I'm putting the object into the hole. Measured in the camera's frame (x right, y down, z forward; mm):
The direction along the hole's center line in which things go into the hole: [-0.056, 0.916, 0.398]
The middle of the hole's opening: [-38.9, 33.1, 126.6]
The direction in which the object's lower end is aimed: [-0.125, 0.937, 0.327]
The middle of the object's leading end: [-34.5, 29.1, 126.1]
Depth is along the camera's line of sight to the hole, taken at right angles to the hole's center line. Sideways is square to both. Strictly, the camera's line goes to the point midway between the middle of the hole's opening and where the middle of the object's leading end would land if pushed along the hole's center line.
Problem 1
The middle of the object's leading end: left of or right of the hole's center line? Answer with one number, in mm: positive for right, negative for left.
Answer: 4.4

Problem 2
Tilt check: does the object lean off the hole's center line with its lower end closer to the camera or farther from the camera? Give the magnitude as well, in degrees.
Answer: closer, 2.8°

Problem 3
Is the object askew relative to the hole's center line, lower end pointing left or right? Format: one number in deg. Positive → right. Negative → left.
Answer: -5.0
